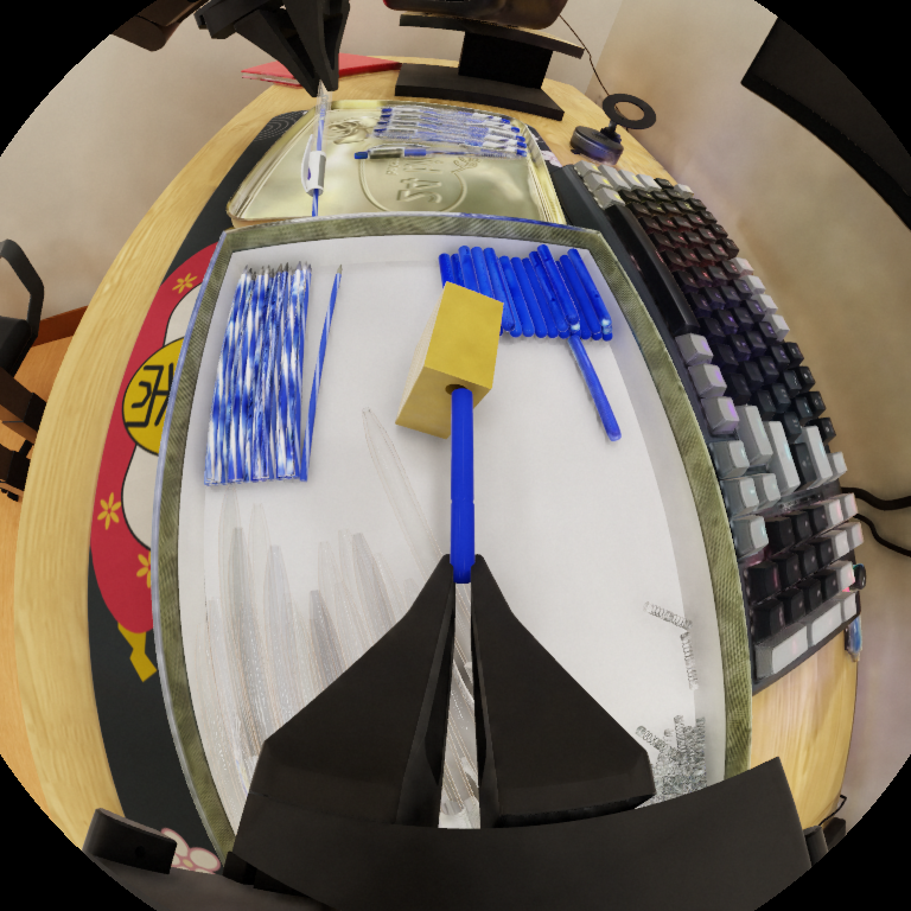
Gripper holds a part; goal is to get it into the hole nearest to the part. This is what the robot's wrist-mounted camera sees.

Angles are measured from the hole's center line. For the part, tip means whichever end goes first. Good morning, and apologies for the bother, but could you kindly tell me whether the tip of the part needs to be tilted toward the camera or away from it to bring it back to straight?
Away
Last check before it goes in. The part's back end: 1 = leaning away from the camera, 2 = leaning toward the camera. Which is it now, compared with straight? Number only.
1
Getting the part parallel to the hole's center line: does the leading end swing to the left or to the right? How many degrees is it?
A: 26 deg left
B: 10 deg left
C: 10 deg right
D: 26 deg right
C
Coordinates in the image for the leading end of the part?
(462, 393)
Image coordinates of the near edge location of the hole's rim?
(458, 384)
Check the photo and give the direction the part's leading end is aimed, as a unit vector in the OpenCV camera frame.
[0.00, -0.94, 0.34]
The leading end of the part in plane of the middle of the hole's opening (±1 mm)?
Yes
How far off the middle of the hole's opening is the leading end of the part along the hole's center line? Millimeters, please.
0.6 mm
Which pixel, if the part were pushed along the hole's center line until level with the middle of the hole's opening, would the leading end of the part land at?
(462, 391)
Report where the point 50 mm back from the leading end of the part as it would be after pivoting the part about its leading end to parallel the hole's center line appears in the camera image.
(431, 557)
